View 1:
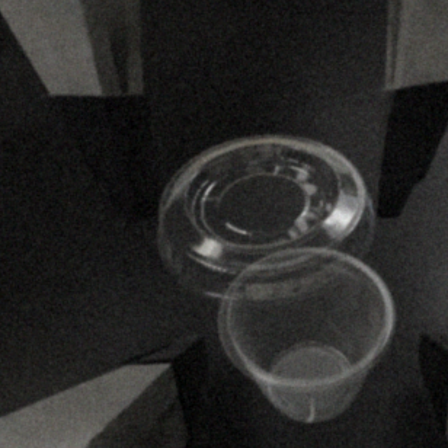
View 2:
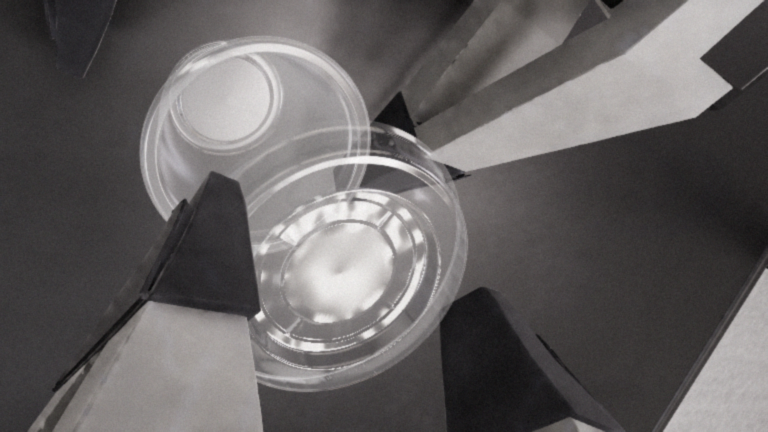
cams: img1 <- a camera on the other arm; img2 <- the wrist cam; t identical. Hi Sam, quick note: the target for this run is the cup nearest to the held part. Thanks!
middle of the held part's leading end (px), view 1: [265, 218]
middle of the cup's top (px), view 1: [306, 310]
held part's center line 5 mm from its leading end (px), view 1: [263, 201]
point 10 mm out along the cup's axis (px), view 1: [304, 284]
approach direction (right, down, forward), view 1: [0.01, 0.64, 0.76]
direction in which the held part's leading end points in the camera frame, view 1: [0.00, 0.65, 0.76]
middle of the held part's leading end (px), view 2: [330, 258]
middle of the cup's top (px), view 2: [264, 155]
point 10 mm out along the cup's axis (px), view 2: [278, 176]
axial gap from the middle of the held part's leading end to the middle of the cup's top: 27 mm
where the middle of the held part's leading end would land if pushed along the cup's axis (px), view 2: [285, 191]
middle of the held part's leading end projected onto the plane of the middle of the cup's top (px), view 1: [275, 296]

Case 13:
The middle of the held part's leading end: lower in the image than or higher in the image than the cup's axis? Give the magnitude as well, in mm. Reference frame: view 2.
8 mm lower

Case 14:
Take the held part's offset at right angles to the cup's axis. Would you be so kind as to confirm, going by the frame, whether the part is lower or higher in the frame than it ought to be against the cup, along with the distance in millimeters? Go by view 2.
Lower, 8 mm

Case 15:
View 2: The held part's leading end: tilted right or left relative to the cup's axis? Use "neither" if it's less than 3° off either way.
neither

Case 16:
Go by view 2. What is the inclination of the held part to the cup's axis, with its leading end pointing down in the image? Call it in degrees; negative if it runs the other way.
0

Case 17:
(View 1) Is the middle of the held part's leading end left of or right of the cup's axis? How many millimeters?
7 mm left

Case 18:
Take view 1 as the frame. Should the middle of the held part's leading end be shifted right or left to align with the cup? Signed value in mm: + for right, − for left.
7
